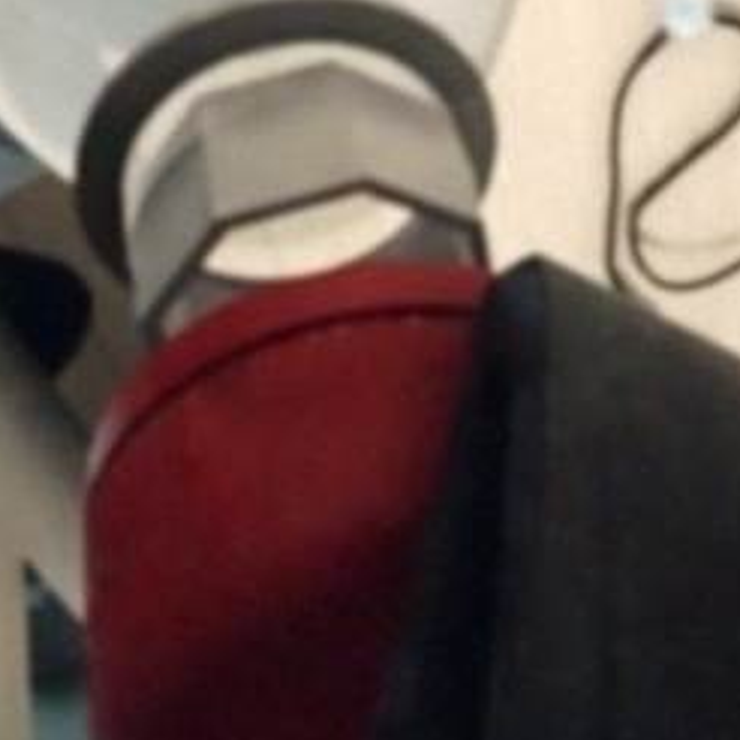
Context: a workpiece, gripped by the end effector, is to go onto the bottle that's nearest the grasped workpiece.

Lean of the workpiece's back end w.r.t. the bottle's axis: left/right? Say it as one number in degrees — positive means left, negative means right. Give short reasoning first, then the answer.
Leading end at (362, 460)
10 mm back along its center line: (391, 614)
If it were straight, that would be at (400, 616)
The difference has a component of 8.2 px left
At about 19.53 px/mm, that's 8.2 / 19.53 = 0.4 mm
Its back end leans asin(0.4 / 10) = 2° that way, so its leading end points right
So: 2
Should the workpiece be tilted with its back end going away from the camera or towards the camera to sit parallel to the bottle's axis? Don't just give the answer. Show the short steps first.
If it were straight, the workpiece would be seen about 53° from end-on
It's seen about 51° from end-on
Its back end leans 53 - 51 = 2° towards the camera, so its leading end points away from the camera
So: Away
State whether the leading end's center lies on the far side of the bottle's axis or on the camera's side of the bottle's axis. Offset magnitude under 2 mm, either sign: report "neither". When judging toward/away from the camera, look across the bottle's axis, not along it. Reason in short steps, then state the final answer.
Leading end at (362, 460), bottle at (330, 322)
Gap along the axis ≈ 14.6 mm
Pushed straight on, it lands at (320, 284)
Its miss has a component of 39.8 px towards the camera
Scale that way ≈ 10.31 px/mm
Offset = 39.8 / 10.31 = 3.9 mm
So: Camera's side
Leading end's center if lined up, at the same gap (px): (373, 499)
